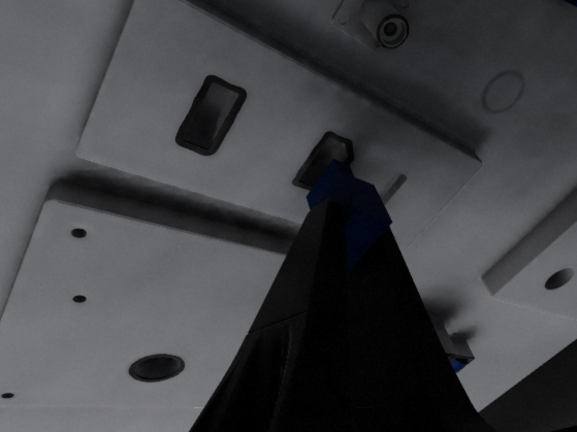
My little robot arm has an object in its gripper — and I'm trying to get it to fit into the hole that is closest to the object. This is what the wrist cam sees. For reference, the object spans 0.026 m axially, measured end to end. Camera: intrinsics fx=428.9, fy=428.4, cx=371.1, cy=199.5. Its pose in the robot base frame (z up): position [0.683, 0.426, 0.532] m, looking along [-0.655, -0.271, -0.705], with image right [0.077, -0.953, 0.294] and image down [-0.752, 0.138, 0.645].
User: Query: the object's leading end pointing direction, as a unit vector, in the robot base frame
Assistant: [0.01, 0.02, -1.00]
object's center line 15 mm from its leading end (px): (342, 214)
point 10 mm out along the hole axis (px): (333, 184)
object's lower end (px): (330, 182)
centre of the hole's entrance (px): (326, 165)

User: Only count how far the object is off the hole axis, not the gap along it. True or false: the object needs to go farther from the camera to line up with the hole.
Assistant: False

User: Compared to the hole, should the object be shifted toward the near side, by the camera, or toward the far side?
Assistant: Toward the near side, 3.9 mm.
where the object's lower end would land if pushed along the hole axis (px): (327, 174)

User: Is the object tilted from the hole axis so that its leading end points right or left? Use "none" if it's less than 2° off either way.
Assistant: none

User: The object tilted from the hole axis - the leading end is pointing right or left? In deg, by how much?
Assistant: 1° left

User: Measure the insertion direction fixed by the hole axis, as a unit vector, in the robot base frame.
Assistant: [0.00, 0.00, -1.00]
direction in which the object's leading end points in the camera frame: [-0.31, -0.65, 0.70]

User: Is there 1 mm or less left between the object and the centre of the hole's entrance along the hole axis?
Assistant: no

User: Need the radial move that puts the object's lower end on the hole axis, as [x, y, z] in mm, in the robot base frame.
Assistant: [3.9, 0.4, 0.0]
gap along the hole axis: 3.8 mm
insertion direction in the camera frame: [-0.29, -0.65, 0.71]
